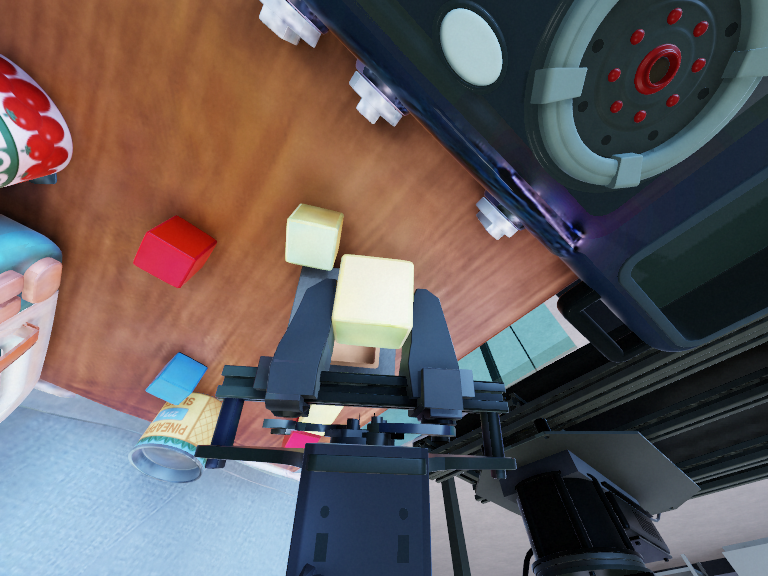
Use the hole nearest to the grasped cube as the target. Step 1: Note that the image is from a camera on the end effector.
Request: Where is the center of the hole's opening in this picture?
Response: (348, 334)
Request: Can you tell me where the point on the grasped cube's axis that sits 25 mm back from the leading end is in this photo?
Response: (374, 292)
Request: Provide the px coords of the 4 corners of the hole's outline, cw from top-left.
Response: (325, 306), (378, 312), (374, 364), (315, 359)
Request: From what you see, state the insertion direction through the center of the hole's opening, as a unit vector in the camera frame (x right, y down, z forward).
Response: [-0.09, 0.48, 0.87]
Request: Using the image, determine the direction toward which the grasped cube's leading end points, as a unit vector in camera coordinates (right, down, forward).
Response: [-0.09, 0.47, 0.88]
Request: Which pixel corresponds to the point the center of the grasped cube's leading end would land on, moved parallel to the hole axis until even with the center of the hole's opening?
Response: (367, 342)
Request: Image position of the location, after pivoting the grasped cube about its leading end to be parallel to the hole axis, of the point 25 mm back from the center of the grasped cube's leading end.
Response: (374, 292)
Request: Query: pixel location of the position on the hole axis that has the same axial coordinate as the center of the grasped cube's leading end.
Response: (347, 306)
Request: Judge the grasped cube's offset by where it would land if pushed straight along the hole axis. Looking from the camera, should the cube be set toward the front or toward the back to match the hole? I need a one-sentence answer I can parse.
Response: It should be set toward the back.
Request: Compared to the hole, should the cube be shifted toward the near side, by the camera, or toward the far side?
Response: Toward the far side, 4.7 mm.
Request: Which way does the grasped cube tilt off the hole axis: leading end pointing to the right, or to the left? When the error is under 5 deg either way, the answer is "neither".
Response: neither
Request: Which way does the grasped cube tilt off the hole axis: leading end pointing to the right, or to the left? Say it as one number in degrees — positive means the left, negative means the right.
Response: 0
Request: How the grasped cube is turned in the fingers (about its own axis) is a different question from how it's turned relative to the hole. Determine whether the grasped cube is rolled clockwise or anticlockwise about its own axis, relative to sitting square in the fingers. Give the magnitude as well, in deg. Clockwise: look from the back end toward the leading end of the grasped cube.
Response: clockwise, 2 deg
